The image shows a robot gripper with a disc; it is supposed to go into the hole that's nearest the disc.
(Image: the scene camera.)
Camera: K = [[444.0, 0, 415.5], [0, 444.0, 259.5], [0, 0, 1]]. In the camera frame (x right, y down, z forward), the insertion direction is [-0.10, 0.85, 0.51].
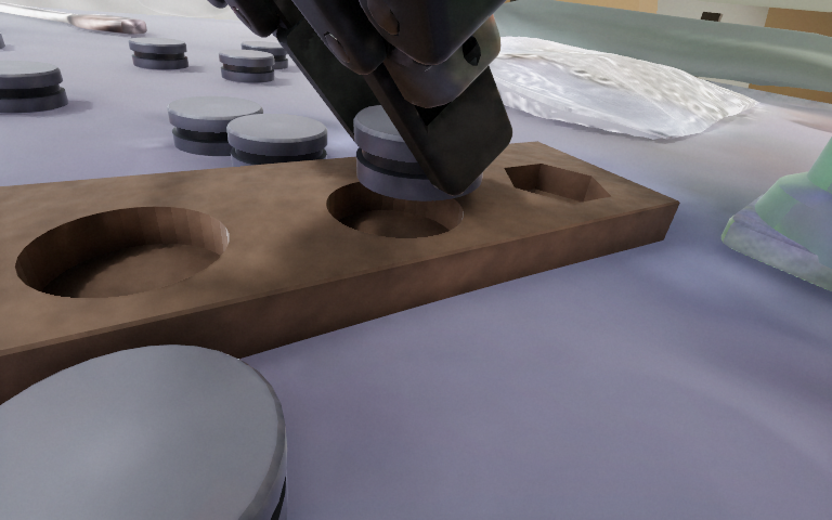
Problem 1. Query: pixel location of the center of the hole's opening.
(395, 205)
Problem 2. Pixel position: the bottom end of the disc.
(419, 177)
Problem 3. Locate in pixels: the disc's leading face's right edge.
(481, 180)
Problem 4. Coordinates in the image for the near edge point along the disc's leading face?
(418, 204)
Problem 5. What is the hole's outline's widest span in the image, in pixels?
138
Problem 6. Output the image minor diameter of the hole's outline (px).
57
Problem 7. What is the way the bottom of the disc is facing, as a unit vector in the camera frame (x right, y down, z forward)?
[-0.04, 0.84, 0.55]
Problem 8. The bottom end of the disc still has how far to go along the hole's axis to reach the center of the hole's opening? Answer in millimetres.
4.4 mm
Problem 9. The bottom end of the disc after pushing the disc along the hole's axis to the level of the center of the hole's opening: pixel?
(417, 192)
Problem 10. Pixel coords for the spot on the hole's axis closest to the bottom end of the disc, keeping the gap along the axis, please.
(397, 189)
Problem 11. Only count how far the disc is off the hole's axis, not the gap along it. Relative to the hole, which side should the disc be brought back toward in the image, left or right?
Left
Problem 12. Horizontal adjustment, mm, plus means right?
-5.4 mm
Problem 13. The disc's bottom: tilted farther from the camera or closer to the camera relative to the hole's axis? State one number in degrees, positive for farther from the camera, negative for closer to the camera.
2
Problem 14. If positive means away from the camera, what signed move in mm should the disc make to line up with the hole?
-10.1 mm
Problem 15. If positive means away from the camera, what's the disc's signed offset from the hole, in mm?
+10.1 mm
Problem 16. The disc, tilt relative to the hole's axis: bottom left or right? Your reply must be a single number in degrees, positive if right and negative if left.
4
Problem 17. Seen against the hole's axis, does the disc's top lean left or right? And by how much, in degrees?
4° left
